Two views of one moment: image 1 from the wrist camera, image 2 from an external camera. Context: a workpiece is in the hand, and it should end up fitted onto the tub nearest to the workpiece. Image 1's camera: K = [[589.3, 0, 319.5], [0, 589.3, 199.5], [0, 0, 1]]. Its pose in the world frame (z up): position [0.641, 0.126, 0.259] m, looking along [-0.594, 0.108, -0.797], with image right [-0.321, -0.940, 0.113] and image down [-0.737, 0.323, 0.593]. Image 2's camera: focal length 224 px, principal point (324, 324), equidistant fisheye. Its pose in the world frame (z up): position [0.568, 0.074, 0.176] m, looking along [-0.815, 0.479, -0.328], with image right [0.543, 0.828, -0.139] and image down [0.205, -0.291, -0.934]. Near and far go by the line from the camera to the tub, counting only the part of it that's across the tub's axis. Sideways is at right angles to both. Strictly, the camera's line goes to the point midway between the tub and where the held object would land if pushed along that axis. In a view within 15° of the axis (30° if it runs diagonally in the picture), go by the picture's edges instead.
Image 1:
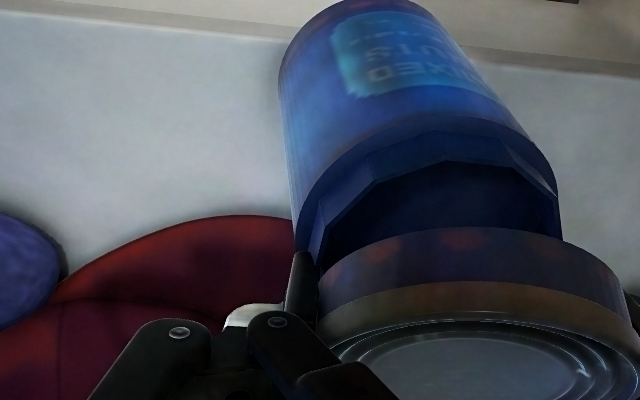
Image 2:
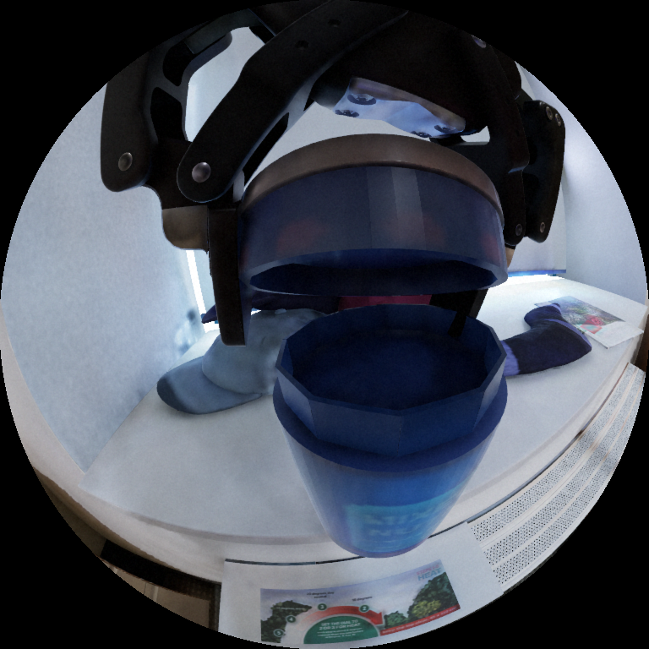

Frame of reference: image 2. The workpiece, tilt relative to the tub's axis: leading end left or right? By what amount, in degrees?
3° left
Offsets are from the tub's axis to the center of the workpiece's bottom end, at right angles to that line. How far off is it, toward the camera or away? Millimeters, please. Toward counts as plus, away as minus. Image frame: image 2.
-3.2 mm
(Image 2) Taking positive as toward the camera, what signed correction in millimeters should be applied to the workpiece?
+3.2 mm
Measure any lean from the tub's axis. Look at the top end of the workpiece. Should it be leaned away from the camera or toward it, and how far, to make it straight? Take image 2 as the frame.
Toward the camera, 18 degrees
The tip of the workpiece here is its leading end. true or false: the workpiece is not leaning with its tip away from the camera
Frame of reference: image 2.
true
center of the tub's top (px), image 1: (438, 263)
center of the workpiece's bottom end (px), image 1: (460, 314)
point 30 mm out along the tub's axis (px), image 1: (475, 356)
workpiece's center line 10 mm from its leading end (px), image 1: (462, 353)
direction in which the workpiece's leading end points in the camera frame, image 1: [0.09, -0.78, 0.62]
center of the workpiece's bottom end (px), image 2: (373, 285)
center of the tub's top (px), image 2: (391, 333)
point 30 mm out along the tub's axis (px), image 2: (382, 226)
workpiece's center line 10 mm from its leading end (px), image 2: (372, 252)
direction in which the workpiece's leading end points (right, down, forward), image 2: [0.01, 1.00, 0.04]
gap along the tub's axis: 13.6 mm
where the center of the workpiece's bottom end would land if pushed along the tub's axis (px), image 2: (376, 330)
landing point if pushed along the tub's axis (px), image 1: (444, 276)
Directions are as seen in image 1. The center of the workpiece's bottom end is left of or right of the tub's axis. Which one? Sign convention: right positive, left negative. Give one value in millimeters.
0.3
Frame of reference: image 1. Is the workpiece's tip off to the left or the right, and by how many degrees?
The right, 16°
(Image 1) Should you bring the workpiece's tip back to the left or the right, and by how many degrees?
The left, 16°
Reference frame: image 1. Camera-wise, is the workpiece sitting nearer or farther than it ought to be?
farther
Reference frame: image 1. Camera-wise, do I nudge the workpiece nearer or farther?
nearer
